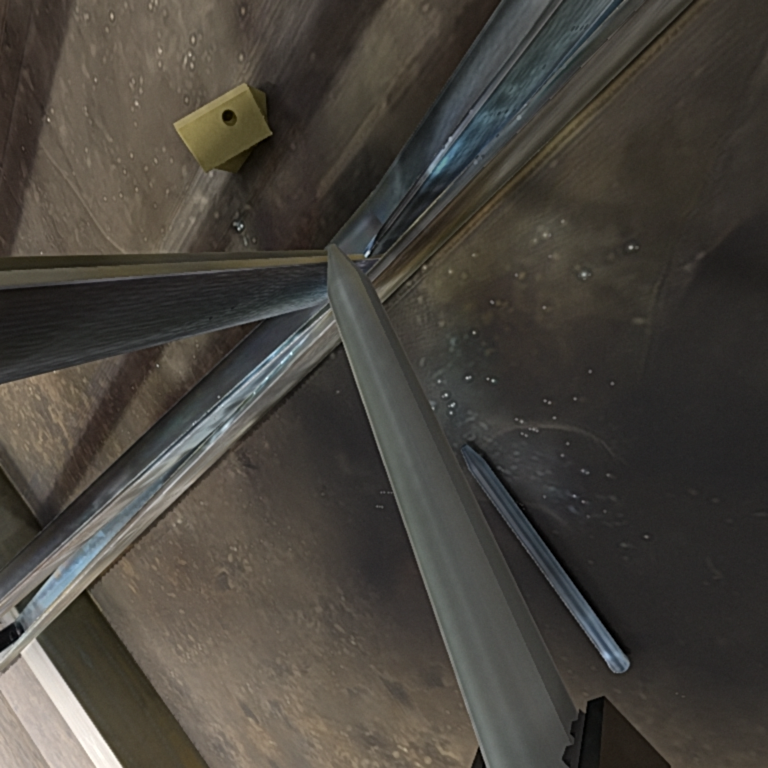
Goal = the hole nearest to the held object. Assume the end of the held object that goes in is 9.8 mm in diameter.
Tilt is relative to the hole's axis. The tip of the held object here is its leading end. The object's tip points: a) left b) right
b
